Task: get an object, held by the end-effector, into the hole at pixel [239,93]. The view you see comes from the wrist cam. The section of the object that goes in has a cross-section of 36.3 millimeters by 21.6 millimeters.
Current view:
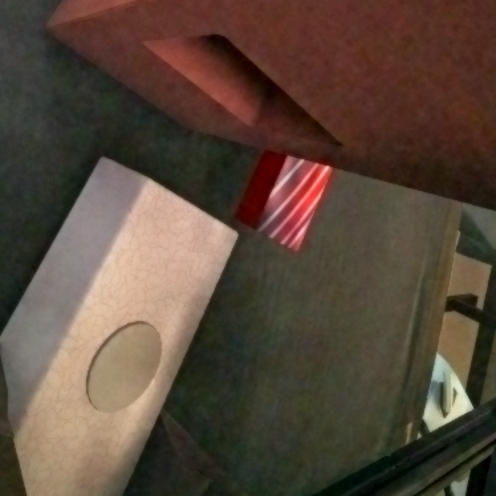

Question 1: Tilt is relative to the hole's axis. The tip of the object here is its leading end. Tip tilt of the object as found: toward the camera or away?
As found, the tip is tilted 3° away from the camera.

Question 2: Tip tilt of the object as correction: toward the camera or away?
As correction, the tip should be tilted 3° toward the camera.

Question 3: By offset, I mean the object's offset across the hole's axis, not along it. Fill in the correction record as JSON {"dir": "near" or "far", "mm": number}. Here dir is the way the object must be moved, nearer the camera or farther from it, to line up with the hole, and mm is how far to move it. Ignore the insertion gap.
{"dir": "near", "mm": 23}

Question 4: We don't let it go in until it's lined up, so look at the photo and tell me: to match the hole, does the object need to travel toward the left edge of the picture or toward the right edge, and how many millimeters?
Toward the right edge, 4 mm

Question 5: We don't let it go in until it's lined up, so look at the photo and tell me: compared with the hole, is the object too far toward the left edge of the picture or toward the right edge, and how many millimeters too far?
Toward the left edge, 4 mm

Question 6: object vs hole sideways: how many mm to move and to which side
4 mm, right
